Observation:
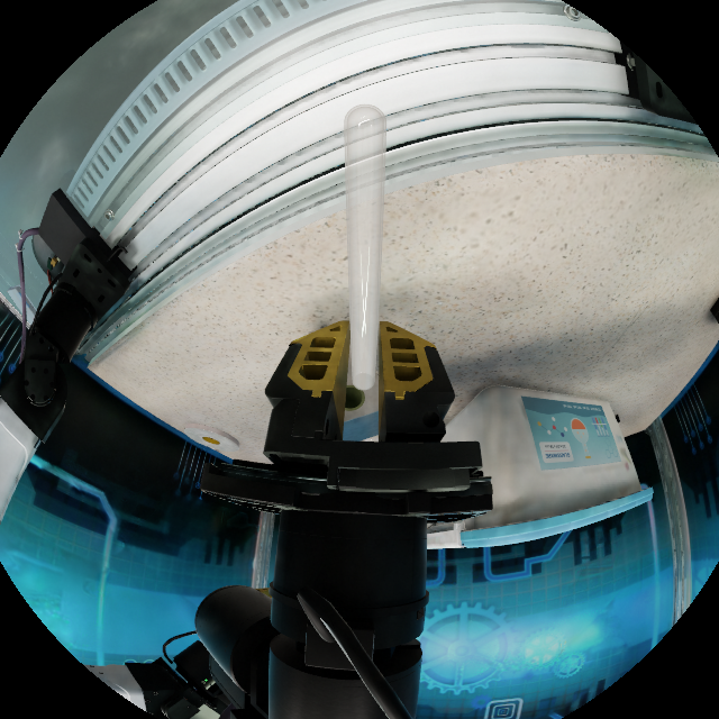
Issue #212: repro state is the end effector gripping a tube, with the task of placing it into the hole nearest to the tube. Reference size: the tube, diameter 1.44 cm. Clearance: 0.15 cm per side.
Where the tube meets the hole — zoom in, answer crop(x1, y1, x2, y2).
crop(310, 310, 430, 430)
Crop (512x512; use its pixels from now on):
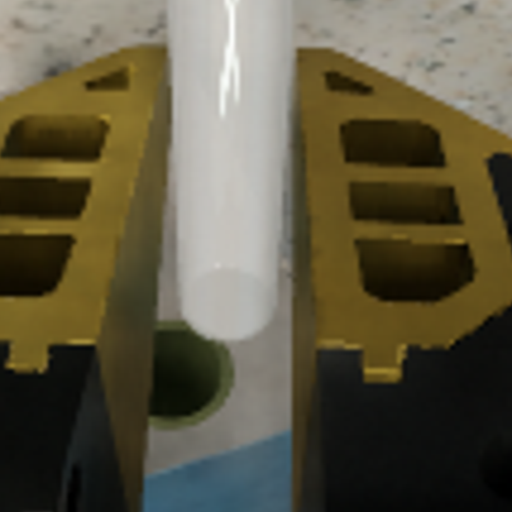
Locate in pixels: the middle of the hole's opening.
(170, 373)
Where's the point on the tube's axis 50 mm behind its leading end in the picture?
(230, 58)
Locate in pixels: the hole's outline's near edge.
(171, 419)
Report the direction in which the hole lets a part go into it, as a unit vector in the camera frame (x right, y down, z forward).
[0.01, 0.61, 0.80]
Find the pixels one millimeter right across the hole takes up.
6.0
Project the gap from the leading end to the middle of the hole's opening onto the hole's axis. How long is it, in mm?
22 mm
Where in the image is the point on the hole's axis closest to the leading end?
(165, 302)
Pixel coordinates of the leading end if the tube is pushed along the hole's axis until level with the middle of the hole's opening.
(227, 373)
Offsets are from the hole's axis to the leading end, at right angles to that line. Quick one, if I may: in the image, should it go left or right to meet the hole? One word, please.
left
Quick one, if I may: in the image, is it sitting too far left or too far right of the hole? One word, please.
right
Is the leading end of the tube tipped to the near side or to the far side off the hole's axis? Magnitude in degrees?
near side, 3.1°
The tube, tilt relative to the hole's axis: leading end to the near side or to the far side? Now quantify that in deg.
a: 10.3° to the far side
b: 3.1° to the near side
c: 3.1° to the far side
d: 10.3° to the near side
b
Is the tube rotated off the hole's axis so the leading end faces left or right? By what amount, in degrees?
left, 0.2°
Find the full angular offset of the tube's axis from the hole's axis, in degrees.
3.1°
